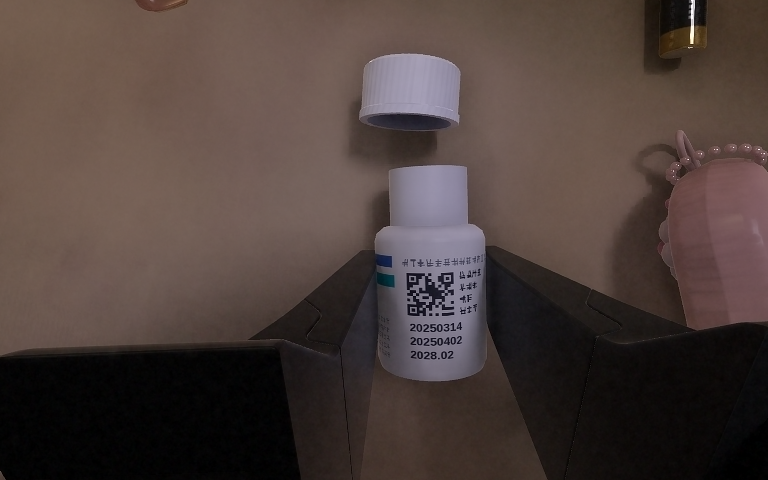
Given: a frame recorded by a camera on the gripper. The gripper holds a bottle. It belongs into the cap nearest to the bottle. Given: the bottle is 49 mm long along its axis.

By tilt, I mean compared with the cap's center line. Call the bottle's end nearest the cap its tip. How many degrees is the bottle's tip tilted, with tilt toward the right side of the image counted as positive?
-5°
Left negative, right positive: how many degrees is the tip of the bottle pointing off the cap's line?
-5°
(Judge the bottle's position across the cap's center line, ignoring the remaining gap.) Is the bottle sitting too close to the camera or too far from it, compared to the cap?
Too close
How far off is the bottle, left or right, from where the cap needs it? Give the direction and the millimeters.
5 mm right
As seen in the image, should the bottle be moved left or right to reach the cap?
Left
